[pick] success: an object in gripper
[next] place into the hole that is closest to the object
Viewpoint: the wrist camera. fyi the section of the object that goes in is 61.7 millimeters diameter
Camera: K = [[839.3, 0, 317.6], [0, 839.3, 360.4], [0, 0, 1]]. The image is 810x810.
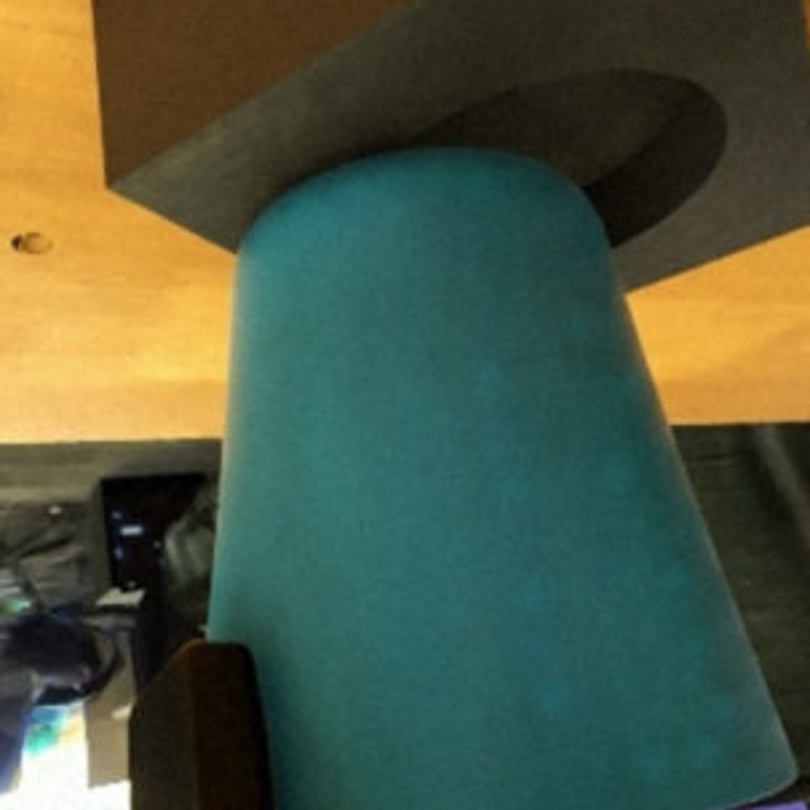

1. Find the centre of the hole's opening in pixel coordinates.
[530, 201]
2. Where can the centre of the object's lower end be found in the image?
[409, 231]
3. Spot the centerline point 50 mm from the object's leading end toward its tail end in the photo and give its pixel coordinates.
[447, 530]
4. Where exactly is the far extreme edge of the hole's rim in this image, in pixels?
[539, 276]
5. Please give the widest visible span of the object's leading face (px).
328 px
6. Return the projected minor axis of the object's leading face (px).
151 px
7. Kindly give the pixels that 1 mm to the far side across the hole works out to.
2.9
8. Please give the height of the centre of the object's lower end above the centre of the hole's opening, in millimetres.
2.8 mm
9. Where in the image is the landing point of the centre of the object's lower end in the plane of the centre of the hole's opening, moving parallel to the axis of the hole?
[406, 217]
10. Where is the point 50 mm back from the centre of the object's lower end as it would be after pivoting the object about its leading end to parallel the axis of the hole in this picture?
[477, 524]
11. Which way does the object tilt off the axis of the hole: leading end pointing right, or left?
right
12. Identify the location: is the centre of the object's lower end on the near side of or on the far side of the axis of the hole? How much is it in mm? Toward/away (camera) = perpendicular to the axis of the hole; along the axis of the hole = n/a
near side, 6.5 mm
